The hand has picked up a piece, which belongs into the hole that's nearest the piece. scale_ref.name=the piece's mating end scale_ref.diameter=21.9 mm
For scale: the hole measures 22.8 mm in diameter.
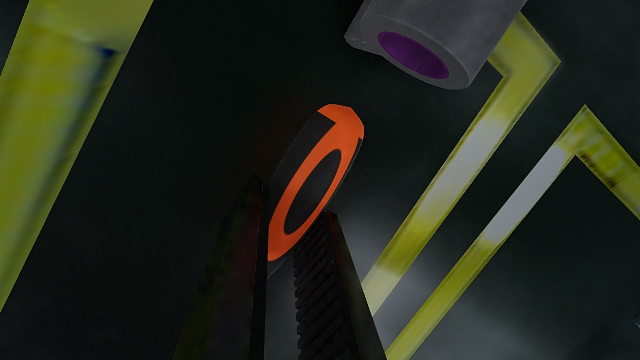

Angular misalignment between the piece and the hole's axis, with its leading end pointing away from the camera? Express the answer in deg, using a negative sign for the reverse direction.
0
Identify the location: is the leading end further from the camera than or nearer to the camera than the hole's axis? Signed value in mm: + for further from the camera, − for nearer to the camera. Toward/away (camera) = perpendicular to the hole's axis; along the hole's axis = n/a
2.9
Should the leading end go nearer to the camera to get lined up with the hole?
yes
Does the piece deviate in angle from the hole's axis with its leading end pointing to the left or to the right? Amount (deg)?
0 deg
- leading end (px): [350, 107]
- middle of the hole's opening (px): [412, 56]
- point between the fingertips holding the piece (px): [282, 220]
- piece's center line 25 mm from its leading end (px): [312, 169]
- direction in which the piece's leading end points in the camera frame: [0.52, -0.83, -0.17]
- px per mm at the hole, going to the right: 3.2
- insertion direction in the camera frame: [0.52, -0.84, -0.18]
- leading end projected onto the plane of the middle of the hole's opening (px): [388, 45]
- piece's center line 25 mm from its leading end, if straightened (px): [312, 170]
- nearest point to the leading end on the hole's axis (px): [372, 120]
